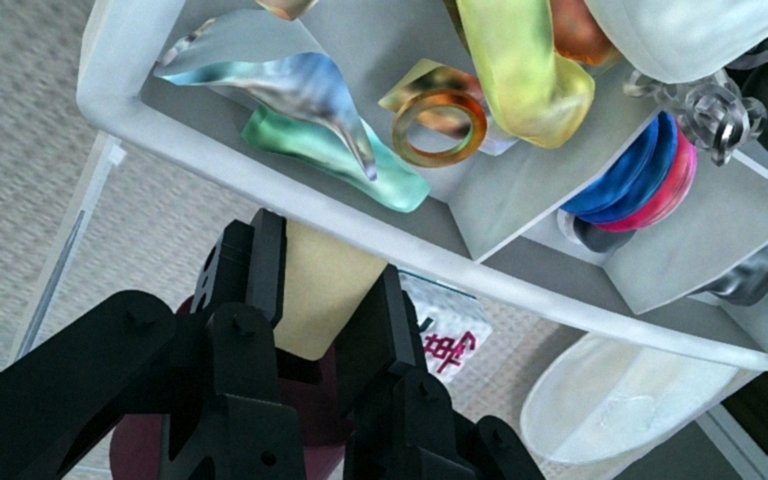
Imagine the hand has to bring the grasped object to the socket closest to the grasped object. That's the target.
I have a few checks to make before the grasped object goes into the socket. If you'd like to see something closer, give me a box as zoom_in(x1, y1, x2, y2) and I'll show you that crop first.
zoom_in(50, 170, 360, 480)
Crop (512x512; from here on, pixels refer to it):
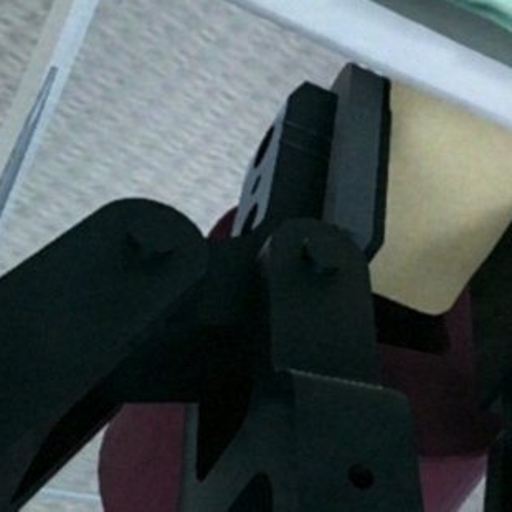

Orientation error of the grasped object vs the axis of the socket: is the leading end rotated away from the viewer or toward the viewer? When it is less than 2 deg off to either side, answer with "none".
none

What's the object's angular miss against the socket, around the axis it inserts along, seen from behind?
9 degrees clockwise

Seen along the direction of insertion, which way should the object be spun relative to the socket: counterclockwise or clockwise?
It should be spun counterclockwise.

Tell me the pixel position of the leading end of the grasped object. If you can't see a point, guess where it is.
(374, 267)

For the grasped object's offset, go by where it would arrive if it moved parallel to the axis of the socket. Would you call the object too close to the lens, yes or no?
Yes

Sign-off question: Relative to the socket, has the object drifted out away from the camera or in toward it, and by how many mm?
In toward the camera, 9.8 mm

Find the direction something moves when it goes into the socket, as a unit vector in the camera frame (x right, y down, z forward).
[-0.51, 0.77, 0.38]

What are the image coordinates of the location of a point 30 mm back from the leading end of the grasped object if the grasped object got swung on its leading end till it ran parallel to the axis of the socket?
(465, 121)

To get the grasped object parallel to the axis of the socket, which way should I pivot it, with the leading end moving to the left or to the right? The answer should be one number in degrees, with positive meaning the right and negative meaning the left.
1

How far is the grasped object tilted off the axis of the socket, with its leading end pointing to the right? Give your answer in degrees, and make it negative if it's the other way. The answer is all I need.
-1

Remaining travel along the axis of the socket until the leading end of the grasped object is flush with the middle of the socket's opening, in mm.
13.5 mm

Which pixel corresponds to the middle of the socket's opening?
(379, 310)

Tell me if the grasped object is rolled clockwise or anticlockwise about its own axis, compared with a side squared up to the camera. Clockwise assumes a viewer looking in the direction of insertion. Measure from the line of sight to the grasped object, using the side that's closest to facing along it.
anticlockwise

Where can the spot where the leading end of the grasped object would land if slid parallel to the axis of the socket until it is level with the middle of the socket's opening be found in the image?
(337, 326)
